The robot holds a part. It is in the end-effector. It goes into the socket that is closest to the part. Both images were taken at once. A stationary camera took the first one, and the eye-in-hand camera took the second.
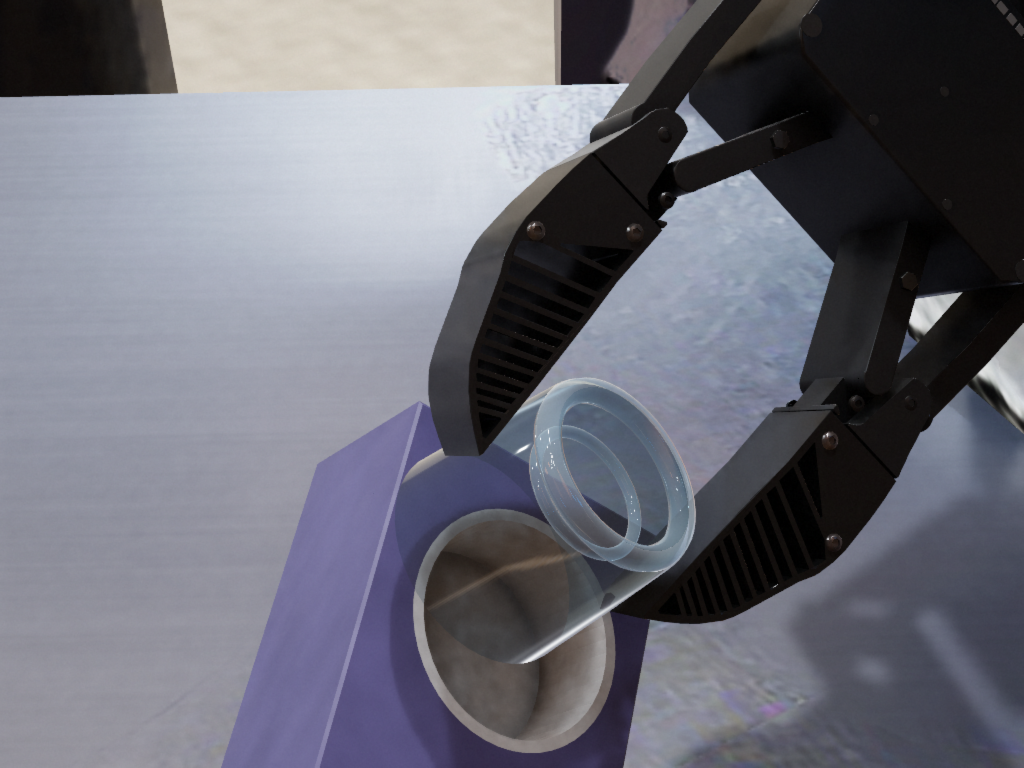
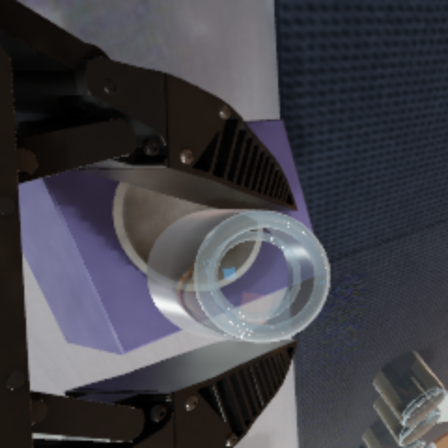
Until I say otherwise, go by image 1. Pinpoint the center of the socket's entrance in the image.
(518, 628)
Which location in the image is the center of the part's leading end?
(484, 555)
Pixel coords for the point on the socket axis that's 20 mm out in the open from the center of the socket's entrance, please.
(571, 606)
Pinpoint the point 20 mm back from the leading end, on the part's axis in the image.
(546, 516)
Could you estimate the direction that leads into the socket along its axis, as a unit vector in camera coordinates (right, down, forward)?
[-0.58, 0.34, 0.74]
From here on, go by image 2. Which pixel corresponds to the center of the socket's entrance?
(197, 220)
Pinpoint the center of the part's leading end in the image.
(224, 274)
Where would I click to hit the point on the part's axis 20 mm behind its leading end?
(244, 275)
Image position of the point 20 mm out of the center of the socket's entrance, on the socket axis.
(227, 219)
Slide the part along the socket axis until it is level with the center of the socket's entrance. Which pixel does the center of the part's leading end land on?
(204, 273)
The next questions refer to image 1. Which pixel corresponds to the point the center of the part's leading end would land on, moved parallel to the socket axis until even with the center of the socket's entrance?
(449, 572)
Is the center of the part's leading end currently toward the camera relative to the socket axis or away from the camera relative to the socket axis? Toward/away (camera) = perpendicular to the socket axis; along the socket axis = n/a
toward
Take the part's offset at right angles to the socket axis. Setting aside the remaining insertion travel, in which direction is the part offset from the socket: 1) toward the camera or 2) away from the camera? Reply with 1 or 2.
1
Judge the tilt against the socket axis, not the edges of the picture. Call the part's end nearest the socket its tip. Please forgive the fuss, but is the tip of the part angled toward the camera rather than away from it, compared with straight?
Yes
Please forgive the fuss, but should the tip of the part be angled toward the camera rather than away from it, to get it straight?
No
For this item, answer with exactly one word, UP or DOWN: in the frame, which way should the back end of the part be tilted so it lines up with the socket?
DOWN
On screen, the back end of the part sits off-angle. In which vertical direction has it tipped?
Up
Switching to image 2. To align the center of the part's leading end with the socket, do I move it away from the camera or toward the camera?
toward
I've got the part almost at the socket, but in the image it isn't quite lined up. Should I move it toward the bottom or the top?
top
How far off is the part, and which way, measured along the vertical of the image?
21.1 mm toward the bottom
